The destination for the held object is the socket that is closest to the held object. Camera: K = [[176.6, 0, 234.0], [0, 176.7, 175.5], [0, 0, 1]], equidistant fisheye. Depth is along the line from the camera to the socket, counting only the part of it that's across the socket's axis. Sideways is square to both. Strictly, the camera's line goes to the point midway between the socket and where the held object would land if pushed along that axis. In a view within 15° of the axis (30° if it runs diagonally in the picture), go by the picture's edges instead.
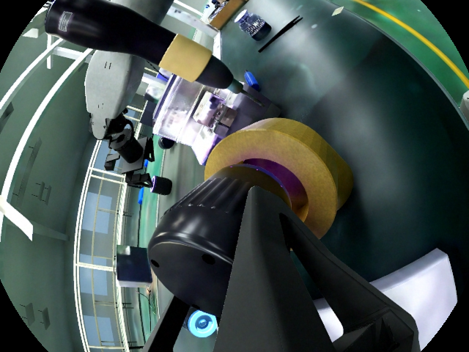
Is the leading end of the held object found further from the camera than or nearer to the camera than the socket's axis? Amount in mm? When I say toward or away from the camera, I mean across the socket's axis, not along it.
4.5 mm further
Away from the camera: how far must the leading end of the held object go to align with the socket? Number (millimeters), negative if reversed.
-4.5
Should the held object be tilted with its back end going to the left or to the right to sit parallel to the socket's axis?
left
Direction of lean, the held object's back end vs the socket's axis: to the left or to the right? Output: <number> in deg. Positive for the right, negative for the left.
6
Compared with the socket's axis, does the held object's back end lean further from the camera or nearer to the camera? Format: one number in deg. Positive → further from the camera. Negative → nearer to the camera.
-12
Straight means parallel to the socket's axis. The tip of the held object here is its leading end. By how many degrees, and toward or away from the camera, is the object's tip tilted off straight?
12 degrees, away from the camera.
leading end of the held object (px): (246, 206)
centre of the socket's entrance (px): (262, 201)
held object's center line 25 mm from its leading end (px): (234, 229)
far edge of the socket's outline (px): (244, 225)
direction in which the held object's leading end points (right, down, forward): [0.31, -0.35, 0.89]
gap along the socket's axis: 7.7 mm
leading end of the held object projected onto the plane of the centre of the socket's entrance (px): (251, 199)
